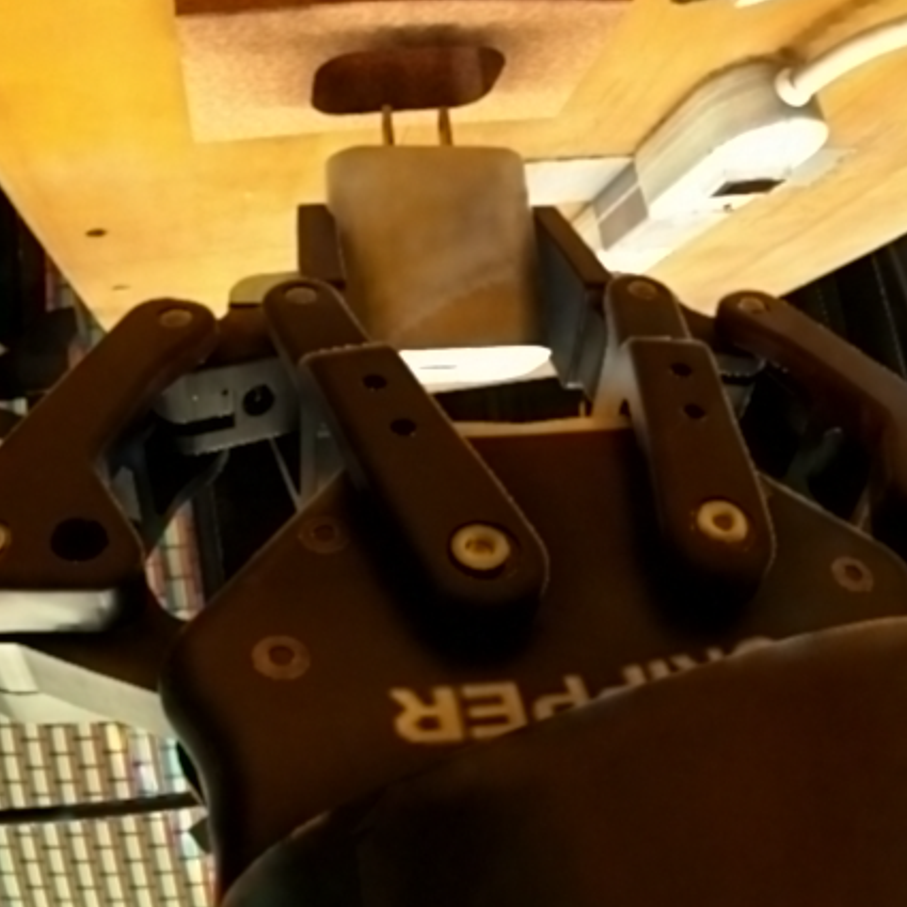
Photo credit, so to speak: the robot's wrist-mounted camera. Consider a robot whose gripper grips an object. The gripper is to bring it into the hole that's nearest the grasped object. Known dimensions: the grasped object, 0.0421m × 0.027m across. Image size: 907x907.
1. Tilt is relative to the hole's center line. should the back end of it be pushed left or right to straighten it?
right
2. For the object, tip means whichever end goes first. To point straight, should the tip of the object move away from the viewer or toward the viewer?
toward
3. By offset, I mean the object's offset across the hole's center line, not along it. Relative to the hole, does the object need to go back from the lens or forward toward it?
Back from the lens, 2 mm.
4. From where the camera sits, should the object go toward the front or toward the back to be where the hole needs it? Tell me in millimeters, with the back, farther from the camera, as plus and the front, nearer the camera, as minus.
+2 mm
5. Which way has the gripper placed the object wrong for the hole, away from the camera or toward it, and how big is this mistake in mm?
Toward the camera, 2 mm.
